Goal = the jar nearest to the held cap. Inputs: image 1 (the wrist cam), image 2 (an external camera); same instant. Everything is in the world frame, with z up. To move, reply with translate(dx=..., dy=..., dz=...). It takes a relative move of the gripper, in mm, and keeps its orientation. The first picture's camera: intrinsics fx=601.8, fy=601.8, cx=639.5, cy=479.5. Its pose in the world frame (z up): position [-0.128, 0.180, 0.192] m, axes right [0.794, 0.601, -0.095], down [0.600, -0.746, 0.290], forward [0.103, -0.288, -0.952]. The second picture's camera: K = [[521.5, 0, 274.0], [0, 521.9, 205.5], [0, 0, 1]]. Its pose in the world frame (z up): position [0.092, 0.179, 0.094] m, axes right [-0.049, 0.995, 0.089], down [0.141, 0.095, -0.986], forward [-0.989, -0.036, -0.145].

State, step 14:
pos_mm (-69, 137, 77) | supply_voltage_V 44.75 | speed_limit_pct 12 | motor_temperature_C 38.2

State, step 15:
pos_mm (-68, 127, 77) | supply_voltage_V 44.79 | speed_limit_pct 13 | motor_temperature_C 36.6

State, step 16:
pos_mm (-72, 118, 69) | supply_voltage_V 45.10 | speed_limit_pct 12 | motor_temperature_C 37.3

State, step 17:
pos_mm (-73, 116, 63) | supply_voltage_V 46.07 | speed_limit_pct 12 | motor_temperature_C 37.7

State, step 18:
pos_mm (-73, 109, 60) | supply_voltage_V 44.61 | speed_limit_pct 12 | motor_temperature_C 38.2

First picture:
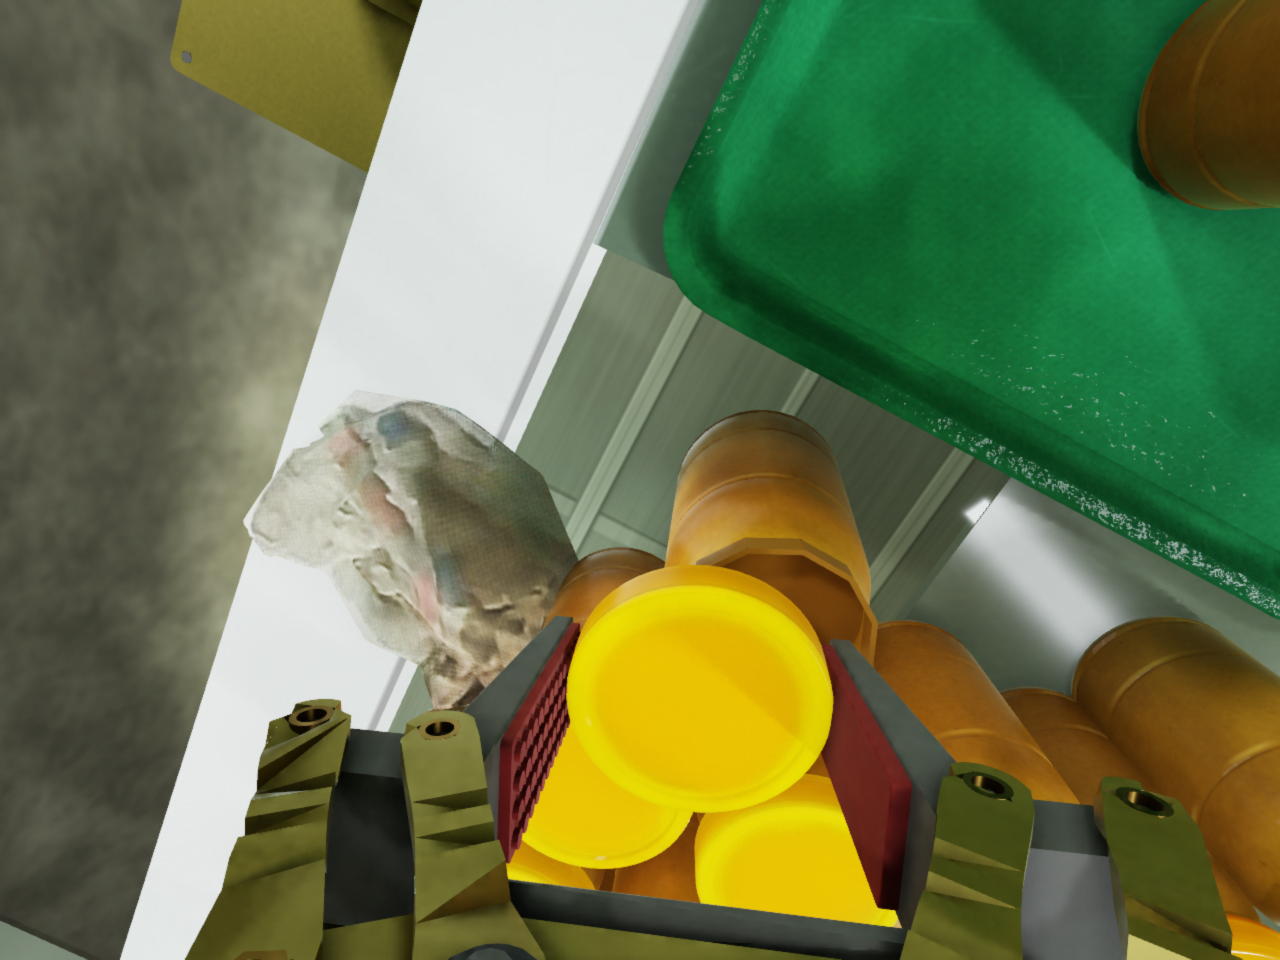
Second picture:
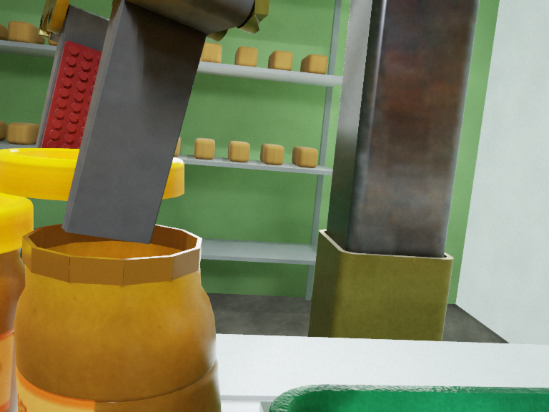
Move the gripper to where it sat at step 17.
translate(dx=0, dy=7, dz=3)
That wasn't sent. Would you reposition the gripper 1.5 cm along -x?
translate(dx=-15, dy=0, dz=0)
